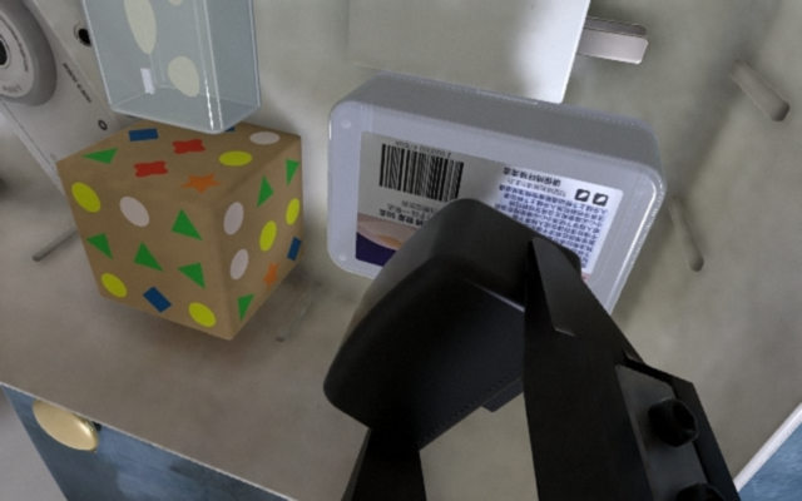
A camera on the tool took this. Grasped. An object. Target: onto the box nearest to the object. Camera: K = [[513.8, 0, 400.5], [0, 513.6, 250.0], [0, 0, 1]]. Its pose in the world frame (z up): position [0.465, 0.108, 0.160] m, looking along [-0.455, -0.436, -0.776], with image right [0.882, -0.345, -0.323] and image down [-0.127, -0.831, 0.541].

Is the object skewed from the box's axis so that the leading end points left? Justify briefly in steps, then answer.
Leading end at [442, 295]
20 mm back along its center line: [425, 359]
If it were straight, that would be at [417, 353]
The difference has a component of 8.9 px right
At about 4.82 px/mm, that's 8.9 / 4.82 = 1.8 mm
Its tail end leans asin(1.8 / 20) = 5° that way, so its leading end points left
Answer: Yes
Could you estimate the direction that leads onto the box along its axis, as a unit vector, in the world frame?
[0.00, 0.00, -1.00]
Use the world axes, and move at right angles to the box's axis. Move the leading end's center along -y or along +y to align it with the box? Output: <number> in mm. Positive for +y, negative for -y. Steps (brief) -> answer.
Move right ≈ -0.6 mm, along [0.80, -0.59, 0.00]
Move to the far side ≈ 0.3 mm, along [-0.59, -0.80, 0.00]
y: -0.6 × -0.59 + 0.3 × -0.8 = 0.1 mm
Answer: +0.1
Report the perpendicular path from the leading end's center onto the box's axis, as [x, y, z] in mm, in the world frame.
[-0.7, 0.1, 0.0]
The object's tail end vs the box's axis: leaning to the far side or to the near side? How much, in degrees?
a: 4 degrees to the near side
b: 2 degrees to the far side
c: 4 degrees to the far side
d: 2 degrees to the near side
b
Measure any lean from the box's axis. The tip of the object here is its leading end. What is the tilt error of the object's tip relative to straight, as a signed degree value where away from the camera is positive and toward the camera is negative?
-2°
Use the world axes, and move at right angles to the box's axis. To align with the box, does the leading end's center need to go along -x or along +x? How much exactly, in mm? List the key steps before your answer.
Move right ≈ -0.6 mm, along [0.80, -0.59, 0.00]
Move to the far side ≈ 0.3 mm, along [-0.59, -0.80, 0.00]
x: -0.6 × 0.8 + 0.3 × -0.59 = -0.7 mm
Answer: 0.7 mm -x
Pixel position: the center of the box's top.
[469, 228]
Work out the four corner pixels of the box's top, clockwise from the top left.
[325, 95], [677, 172], [597, 347], [325, 267]
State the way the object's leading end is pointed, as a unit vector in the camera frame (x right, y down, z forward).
[0.24, -0.60, 0.76]
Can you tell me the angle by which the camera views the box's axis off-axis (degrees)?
33
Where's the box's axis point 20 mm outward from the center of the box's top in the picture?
[451, 268]
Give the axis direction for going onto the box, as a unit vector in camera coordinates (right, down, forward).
[0.32, -0.54, 0.78]
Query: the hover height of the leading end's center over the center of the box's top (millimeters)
31.5
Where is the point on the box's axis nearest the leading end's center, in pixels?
[440, 295]
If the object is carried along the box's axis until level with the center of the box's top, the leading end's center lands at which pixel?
[471, 228]
